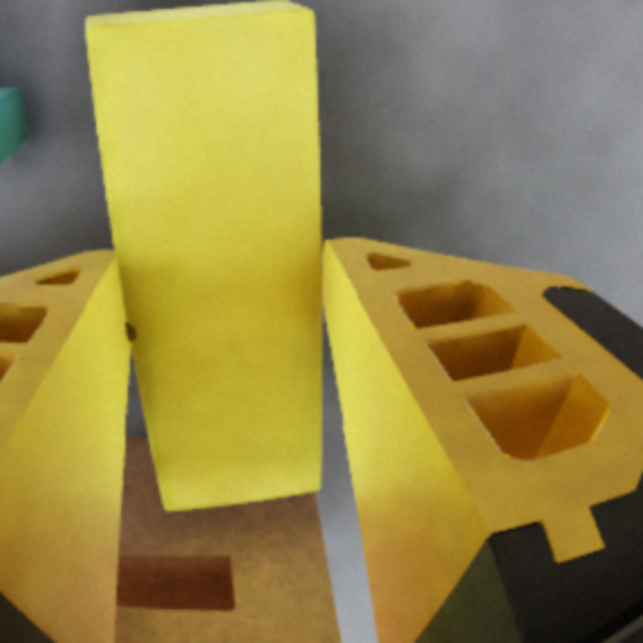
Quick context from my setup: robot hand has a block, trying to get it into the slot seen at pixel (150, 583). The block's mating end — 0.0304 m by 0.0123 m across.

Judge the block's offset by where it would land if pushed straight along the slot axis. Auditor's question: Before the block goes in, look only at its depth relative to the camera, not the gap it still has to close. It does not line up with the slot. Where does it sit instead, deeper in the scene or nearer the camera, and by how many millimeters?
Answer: Deeper in the scene, 10.9 mm

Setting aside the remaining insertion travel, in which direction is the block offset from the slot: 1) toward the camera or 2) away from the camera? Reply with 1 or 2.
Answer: 2

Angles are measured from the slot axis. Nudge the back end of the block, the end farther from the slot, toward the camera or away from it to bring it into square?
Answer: Away from it

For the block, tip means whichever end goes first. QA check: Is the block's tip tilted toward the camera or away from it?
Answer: The tip is tilted 3.1° away from the camera.

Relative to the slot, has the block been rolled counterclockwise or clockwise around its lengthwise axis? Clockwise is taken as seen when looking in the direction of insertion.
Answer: Counterclockwise

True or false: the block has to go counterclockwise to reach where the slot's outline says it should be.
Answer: False.

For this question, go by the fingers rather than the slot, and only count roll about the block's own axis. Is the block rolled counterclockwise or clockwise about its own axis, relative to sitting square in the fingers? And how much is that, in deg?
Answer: 9.3 degrees counterclockwise

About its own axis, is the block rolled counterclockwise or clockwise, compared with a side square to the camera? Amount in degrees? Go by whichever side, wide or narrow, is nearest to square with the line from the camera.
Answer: 6.3 degrees counterclockwise

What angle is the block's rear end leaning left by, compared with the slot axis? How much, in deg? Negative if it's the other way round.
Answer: 1.1
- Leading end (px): [237, 485]
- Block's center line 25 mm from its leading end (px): [228, 399]
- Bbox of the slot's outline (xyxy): [67, 553, 234, 610]
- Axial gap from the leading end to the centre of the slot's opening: 16.2 mm
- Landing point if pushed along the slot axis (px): [241, 533]
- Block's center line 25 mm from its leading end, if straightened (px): [230, 394]
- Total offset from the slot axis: 22.5 mm
